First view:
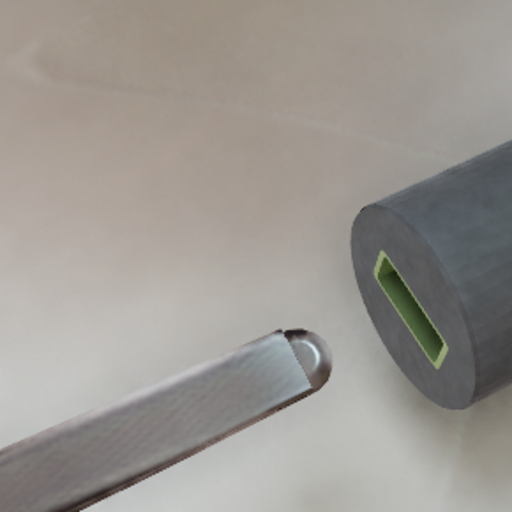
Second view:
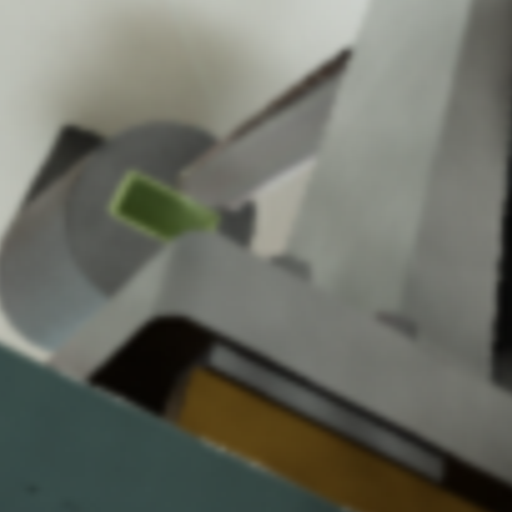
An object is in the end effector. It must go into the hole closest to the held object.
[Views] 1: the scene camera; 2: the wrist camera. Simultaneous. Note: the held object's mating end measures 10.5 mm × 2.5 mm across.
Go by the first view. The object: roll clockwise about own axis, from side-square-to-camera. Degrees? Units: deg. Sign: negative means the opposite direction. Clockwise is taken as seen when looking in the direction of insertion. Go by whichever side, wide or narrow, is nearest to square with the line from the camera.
-19
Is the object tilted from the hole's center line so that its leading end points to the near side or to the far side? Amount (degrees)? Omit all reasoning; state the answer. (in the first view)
near side, 8 deg
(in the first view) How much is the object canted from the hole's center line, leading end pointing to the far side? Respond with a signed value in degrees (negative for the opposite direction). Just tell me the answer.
-8
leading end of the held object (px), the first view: (328, 346)
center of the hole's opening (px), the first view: (409, 309)
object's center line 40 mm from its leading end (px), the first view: (44, 482)
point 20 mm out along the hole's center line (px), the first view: (280, 373)
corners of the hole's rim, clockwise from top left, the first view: (384, 254), (444, 343), (434, 364), (376, 278)
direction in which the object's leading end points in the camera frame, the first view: [0.90, -0.41, 0.17]
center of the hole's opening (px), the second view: (165, 214)
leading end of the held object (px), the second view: (192, 200)
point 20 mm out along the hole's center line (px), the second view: (210, 185)
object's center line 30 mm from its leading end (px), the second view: (291, 132)
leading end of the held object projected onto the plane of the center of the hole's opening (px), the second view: (165, 217)
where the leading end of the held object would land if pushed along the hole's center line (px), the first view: (409, 306)
